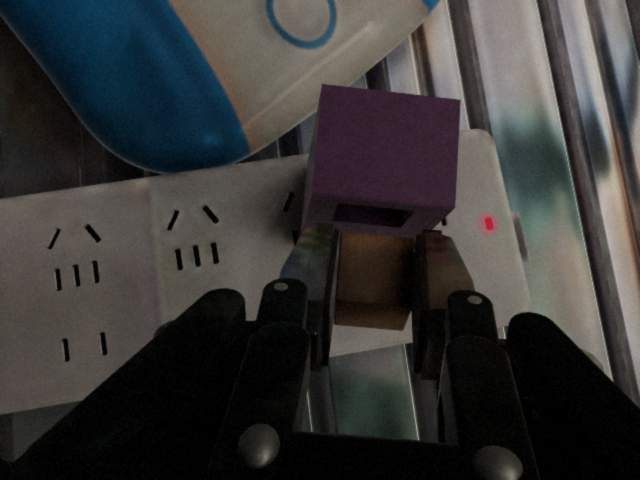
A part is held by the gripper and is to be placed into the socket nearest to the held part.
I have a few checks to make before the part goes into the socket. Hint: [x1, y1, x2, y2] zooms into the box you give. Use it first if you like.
[300, 190, 520, 410]
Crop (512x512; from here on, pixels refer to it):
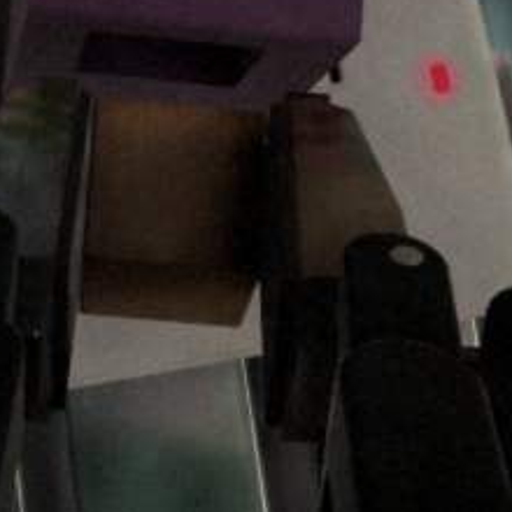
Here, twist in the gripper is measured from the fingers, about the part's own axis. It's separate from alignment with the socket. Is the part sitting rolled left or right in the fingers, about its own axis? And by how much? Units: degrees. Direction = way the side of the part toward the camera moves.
2 deg right
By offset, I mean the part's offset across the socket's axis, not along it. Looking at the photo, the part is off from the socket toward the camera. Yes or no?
Yes
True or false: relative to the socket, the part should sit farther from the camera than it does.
True
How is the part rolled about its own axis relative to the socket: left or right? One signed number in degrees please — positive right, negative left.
-5
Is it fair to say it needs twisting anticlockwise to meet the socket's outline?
No
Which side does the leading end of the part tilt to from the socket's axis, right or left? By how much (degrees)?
1 deg left
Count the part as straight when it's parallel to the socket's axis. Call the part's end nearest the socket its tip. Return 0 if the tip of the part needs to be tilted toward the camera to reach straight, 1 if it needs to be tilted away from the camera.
0
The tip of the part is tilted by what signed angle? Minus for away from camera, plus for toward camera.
-13°
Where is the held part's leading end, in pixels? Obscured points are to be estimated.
(174, 139)
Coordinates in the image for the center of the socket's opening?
(165, 60)
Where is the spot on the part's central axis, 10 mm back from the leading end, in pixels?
(170, 217)
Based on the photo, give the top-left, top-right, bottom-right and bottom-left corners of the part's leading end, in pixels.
(95, 96), (268, 110), (247, 178), (89, 165)
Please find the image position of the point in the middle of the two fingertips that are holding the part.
(177, 151)
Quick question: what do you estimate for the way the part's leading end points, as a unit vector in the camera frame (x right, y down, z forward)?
[0.09, -0.90, 0.43]
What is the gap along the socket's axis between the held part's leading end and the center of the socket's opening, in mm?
10
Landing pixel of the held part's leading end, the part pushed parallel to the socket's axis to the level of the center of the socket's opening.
(181, 54)
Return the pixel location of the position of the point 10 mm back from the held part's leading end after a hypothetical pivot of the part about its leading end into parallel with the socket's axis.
(168, 222)
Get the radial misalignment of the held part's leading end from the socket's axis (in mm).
4
